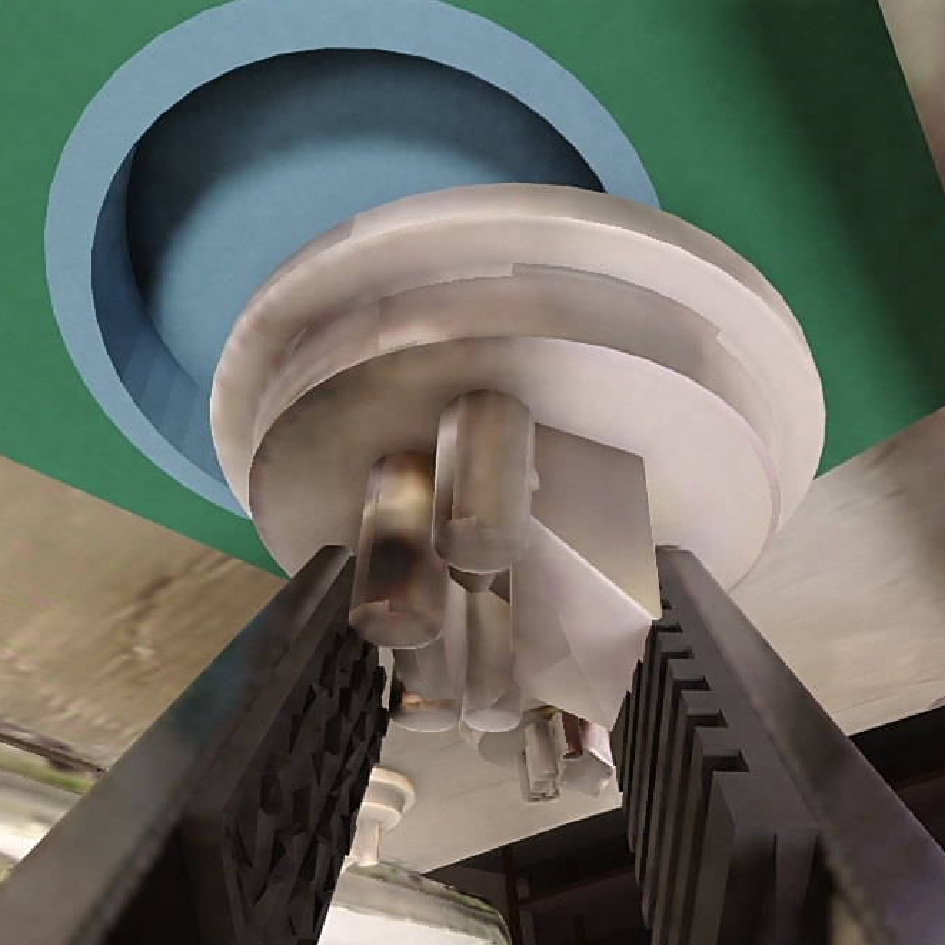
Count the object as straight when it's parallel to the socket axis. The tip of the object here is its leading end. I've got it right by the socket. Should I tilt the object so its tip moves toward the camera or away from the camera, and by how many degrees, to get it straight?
Tip away from the camera, 5°

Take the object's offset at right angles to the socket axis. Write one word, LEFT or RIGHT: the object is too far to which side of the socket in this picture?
RIGHT

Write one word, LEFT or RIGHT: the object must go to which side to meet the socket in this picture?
LEFT

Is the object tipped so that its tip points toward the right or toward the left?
Its tip points toward the right.
